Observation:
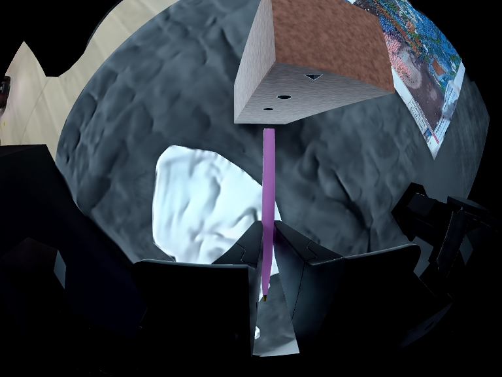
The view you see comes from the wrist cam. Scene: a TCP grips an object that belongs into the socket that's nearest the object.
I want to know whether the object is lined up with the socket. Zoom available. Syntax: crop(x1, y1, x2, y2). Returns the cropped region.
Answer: crop(190, 70, 330, 210)
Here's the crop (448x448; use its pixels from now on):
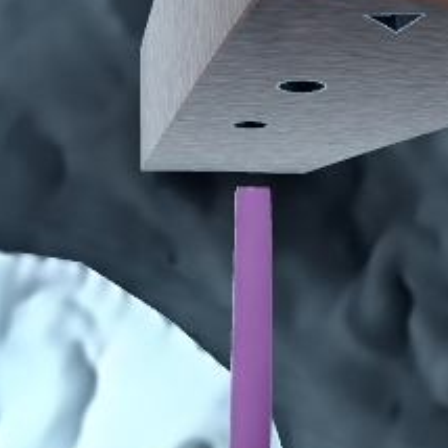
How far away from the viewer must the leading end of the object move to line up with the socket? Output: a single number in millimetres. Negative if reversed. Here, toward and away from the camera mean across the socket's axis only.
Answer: 1.6
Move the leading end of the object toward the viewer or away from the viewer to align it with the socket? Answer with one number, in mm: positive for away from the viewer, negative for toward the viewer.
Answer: 1.6
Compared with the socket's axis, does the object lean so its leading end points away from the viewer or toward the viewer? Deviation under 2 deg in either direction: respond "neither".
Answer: toward
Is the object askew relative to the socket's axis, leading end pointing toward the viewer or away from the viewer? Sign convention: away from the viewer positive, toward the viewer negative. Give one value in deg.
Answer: -6
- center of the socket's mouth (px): [301, 86]
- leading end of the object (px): [252, 187]
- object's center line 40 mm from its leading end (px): [250, 431]
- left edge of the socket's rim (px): [278, 86]
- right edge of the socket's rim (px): [324, 86]
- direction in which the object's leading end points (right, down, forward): [-0.01, -0.95, -0.31]
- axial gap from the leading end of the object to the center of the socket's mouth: 16.5 mm
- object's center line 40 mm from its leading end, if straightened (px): [253, 440]
